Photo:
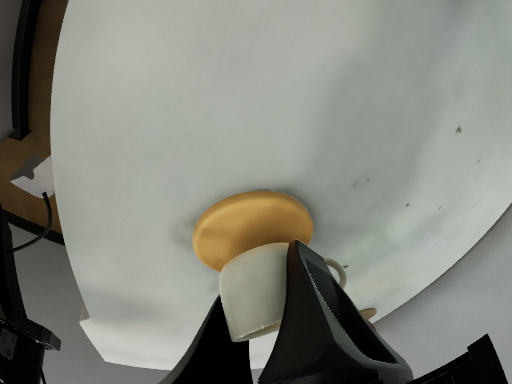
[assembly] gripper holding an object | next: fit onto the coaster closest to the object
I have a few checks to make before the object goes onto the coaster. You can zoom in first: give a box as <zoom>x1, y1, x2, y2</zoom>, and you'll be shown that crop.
<zoom>140, 150, 330, 340</zoom>
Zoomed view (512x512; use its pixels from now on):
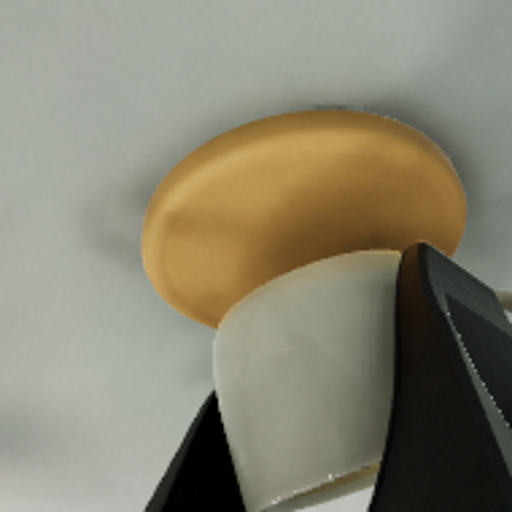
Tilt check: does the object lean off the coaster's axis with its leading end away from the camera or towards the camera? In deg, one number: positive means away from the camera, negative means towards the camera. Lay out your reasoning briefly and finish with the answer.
If it were straight, the object would be seen about 58° from end-on
It's seen about 69° from end-on
Its rear end leans 69 - 58 = 11° away from the camera, so its leading end points towards the camera
Final answer: -11
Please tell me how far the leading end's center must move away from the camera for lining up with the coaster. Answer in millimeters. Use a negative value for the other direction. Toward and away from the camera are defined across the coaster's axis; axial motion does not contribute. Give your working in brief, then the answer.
Leading end at (317, 300), coaster at (309, 254)
Gap along the axis ≈ 10.3 mm
Pushed straight on, it lands at (309, 262)
Its miss has a component of 8.7 px away from the camera
Scale that way ≈ 2.59 px/mm
Offset = 8.7 / 2.59 = 3.4 mm
Final answer: -3.4
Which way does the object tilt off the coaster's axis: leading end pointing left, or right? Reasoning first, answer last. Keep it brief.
Leading end at (317, 300)
30 mm back along its center line: (366, 428)
If it were straight, that would be at (343, 427)
The difference has a component of 22.6 px right
At about 5.17 px/mm, that's 22.6 / 5.17 = 4.4 mm
Its rear end leans asin(4.4 / 30) = 8° that way, so its leading end points left
Final answer: Left
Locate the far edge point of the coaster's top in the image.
(325, 332)
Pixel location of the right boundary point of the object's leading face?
(412, 266)
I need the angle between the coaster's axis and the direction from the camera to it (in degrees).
54
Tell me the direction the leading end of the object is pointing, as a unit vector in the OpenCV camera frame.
[-0.32, -0.73, 0.61]
